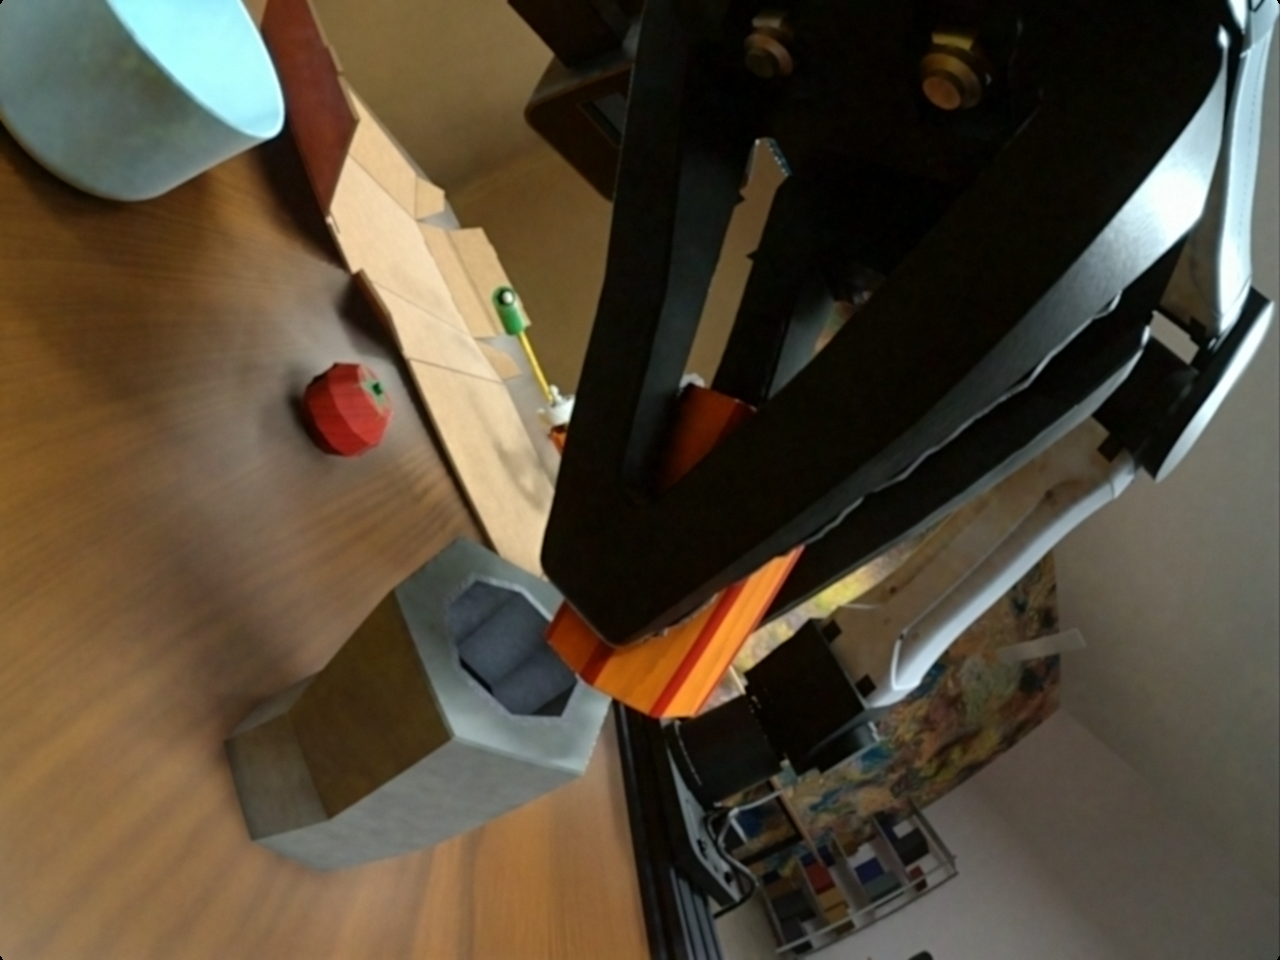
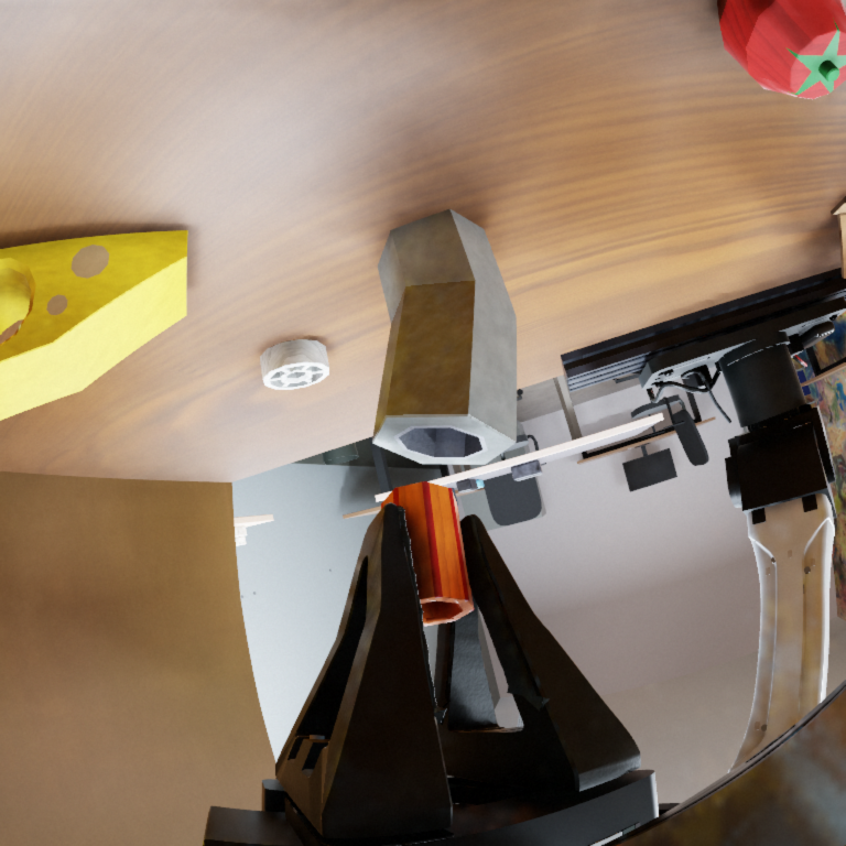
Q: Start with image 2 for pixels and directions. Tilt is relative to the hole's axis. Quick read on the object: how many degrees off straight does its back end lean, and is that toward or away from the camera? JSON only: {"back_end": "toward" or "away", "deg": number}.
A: {"back_end": "toward", "deg": 21}
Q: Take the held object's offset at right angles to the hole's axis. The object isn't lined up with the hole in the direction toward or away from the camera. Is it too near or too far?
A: Too far
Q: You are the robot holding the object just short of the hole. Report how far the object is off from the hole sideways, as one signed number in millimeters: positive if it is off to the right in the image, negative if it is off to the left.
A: -4 mm
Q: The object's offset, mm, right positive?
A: -4 mm
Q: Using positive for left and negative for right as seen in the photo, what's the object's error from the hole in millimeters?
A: +4 mm
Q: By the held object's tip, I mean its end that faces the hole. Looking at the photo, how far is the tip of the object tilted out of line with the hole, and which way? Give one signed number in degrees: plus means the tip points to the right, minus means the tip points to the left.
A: -10°
